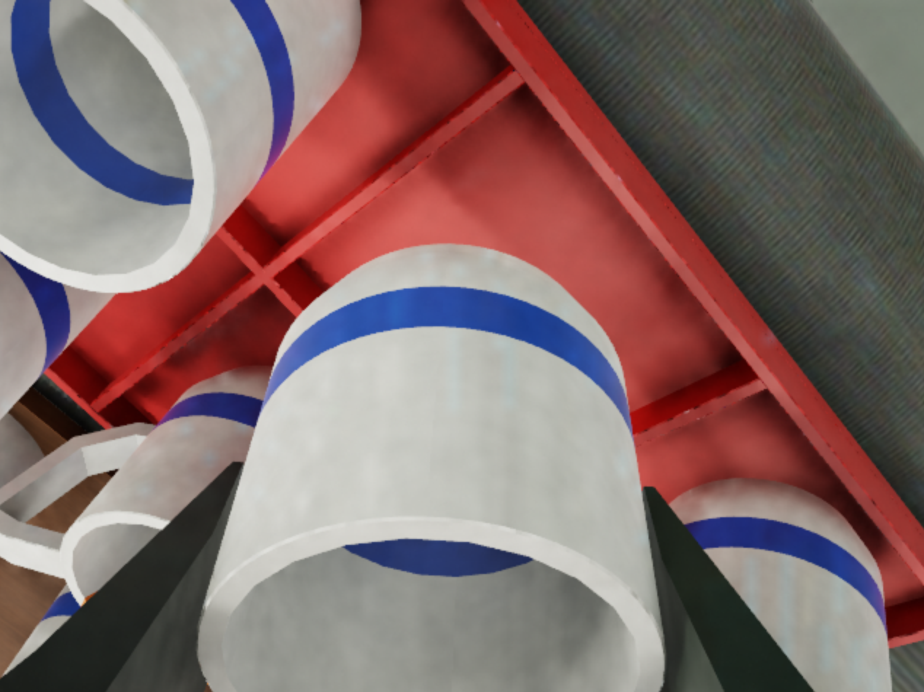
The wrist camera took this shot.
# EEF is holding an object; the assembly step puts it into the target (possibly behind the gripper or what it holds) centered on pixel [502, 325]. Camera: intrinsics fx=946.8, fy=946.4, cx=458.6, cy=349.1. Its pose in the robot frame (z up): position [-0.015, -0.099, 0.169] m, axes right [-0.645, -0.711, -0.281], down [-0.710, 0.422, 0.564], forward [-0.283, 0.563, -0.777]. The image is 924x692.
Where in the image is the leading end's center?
(450, 364)
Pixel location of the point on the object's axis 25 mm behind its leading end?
(443, 473)
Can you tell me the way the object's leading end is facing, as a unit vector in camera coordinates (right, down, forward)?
[0.04, -0.63, 0.78]
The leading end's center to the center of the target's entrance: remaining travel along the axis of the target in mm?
39.3 mm
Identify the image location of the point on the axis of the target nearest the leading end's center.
(449, 445)
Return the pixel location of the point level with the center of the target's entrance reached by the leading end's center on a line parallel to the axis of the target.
(507, 251)
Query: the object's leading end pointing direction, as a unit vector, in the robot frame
[0.20, 0.15, -0.97]
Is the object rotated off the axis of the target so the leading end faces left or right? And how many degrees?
14 deg left
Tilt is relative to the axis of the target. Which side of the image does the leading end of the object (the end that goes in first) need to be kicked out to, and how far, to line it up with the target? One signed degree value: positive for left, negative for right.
-14°
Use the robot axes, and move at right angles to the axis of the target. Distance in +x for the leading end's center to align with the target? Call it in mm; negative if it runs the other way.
-13.1
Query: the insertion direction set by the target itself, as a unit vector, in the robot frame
[0.00, 0.00, -1.00]
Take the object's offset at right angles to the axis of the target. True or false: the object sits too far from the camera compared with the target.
False
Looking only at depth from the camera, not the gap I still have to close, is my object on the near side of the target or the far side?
It's on the near side.
